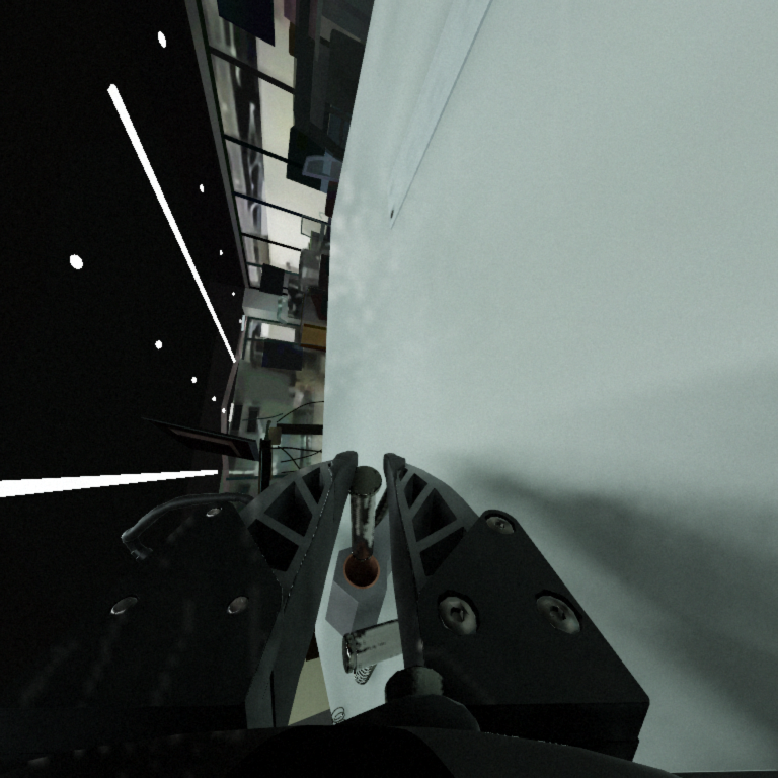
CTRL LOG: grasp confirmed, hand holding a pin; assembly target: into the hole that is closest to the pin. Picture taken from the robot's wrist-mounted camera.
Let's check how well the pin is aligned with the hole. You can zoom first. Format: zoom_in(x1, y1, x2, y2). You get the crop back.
zoom_in(260, 470, 430, 640)
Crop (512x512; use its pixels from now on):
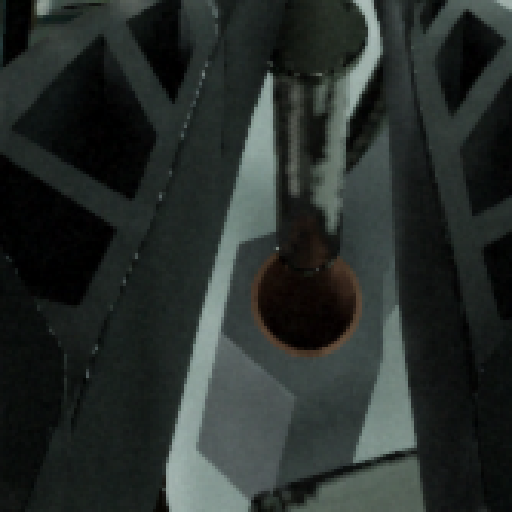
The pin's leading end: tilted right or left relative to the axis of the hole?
Right
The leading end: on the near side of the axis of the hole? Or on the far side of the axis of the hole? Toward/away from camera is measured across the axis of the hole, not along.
Far side
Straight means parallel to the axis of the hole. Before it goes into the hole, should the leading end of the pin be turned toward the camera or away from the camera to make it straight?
toward
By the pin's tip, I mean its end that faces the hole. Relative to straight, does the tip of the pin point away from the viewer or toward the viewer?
away
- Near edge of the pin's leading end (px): [301, 279]
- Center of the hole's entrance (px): [306, 296]
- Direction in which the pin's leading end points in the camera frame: [-0.06, 0.87, 0.49]
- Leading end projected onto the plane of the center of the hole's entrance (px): [305, 259]
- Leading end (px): [309, 244]
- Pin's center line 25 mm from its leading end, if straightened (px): [333, 139]
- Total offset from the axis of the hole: 7 mm
